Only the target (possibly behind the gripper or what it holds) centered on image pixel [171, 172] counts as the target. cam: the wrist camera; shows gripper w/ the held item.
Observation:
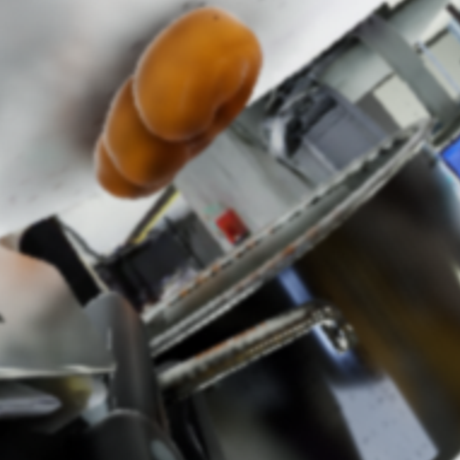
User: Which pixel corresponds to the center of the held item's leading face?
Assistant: (232, 261)
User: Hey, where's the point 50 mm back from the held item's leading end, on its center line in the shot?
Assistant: (331, 401)
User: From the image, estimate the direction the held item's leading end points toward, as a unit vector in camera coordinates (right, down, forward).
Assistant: [-0.57, -0.80, 0.22]
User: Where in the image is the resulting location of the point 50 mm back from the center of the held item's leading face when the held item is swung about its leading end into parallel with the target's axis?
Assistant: (338, 401)
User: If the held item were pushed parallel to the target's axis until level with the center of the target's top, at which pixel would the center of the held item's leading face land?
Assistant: (170, 181)
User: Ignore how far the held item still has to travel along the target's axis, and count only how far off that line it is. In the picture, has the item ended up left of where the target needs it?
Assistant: Yes
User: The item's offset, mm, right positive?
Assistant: -2 mm
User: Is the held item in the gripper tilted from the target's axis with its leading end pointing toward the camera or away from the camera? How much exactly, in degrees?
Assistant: toward, 3.8°
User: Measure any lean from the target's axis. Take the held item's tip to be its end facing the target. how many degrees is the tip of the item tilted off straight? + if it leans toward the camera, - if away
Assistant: +3.8°
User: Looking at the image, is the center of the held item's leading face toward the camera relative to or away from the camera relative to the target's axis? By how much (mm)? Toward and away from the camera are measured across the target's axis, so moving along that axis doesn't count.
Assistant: Unclear from this view: probably between 0 mm and 15 mm away. I'd look again from closer, or from another side.
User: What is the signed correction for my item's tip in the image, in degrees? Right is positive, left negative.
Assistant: -1.9°
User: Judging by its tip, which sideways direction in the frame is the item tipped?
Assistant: Right
